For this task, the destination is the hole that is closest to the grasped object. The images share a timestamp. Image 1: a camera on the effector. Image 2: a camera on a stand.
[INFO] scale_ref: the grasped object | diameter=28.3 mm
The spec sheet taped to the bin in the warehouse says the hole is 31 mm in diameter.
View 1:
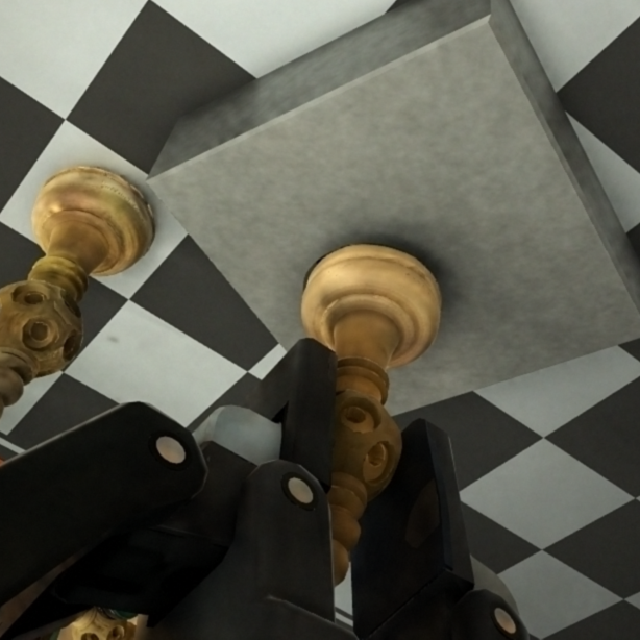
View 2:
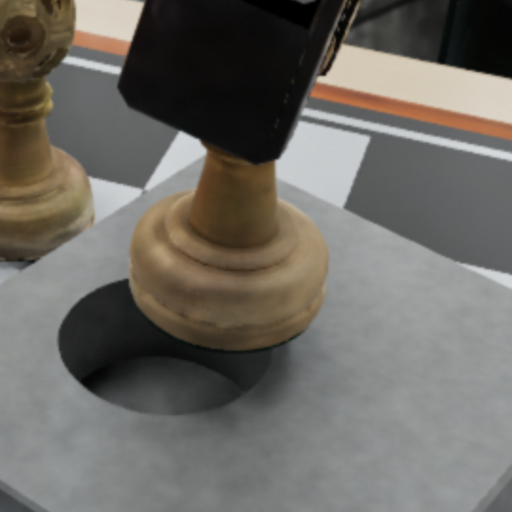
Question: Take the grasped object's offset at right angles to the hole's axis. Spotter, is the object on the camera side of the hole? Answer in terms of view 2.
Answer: No
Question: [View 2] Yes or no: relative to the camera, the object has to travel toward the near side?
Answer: Yes
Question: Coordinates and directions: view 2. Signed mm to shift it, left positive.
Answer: 8.1 mm
